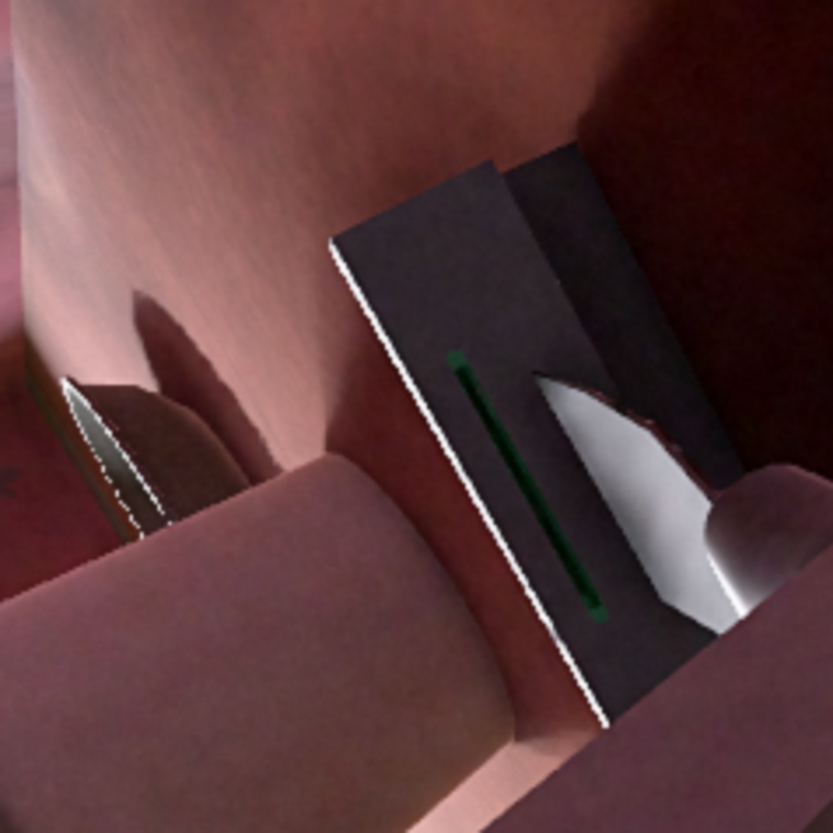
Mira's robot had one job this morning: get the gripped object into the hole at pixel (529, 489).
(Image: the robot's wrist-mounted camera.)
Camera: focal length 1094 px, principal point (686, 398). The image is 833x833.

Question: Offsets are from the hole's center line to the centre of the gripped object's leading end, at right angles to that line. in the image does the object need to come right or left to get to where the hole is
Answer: left
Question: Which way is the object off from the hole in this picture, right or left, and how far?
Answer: Right, 13.0 mm
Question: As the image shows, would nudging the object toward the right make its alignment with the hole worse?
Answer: Yes
